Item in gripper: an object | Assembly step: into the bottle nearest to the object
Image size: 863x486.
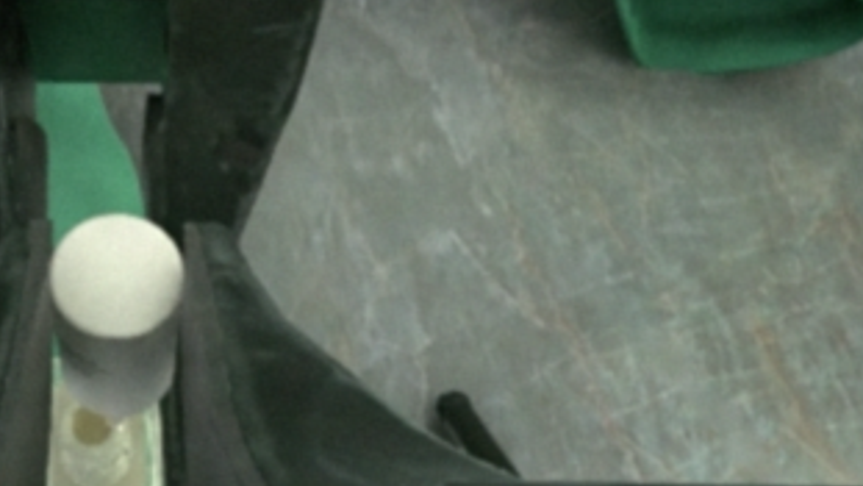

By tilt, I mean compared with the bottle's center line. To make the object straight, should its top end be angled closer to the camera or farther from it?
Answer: It should be angled farther from the camera.
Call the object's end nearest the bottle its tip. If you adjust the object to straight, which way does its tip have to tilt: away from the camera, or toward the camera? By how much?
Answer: Toward the camera, 4 degrees
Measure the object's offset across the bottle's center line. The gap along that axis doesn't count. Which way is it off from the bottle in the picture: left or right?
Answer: Right
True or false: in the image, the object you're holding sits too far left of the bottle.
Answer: False
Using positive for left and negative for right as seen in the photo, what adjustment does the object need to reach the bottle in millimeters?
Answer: +4 mm
